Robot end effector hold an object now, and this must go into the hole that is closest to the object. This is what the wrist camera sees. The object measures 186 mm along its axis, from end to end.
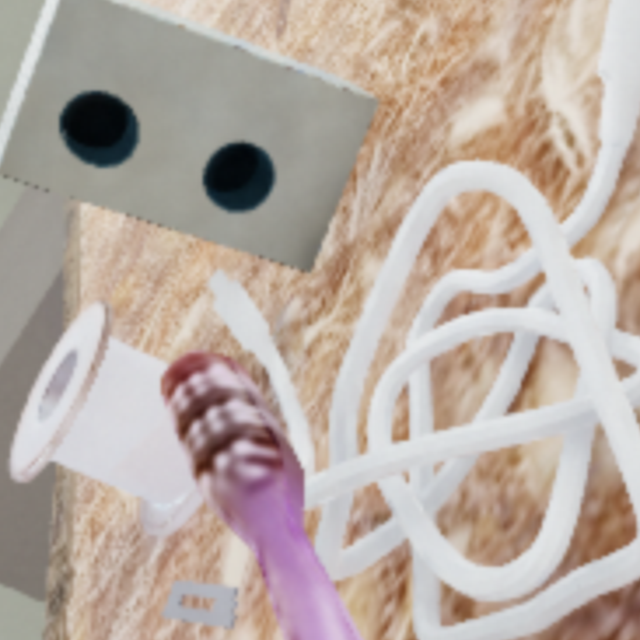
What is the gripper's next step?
Swing the object's rear end 4.8 deg left and 12.5 deg up in the image, pivoting on its leading end. Shift the object 4 mm up in the image. Then slide it straight in.
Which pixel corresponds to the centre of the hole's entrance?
(99, 130)
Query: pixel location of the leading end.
(199, 368)
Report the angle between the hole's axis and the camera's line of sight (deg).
12.3
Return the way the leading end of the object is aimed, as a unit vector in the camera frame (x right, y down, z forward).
[-0.38, -0.43, 0.82]
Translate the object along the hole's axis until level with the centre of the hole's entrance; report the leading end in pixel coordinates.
(104, 143)
